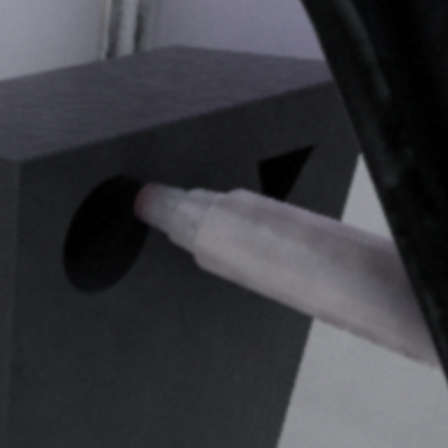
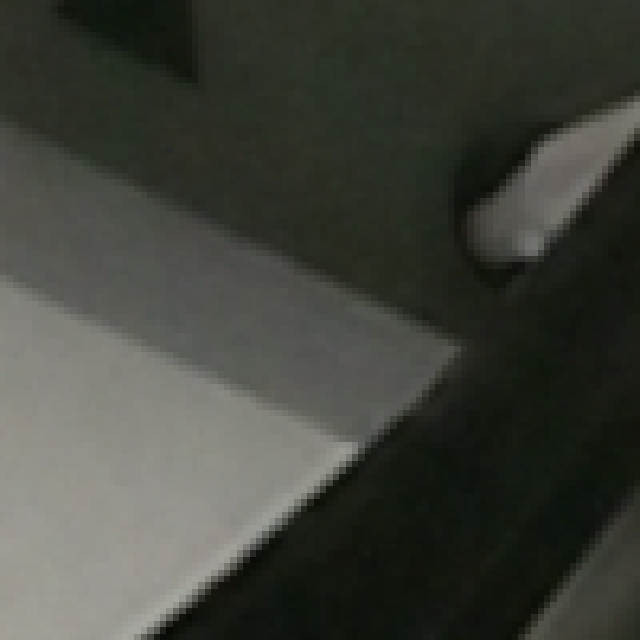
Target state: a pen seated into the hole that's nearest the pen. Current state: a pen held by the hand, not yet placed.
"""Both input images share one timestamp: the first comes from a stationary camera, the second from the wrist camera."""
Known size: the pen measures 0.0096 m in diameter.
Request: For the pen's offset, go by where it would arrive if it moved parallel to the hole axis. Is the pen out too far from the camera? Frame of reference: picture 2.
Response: No

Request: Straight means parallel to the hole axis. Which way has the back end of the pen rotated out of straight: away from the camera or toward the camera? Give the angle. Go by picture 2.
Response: Away from the camera, 3°

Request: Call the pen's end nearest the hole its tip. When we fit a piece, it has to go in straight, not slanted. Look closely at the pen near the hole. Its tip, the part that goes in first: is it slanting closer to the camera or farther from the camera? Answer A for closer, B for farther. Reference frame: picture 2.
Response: A
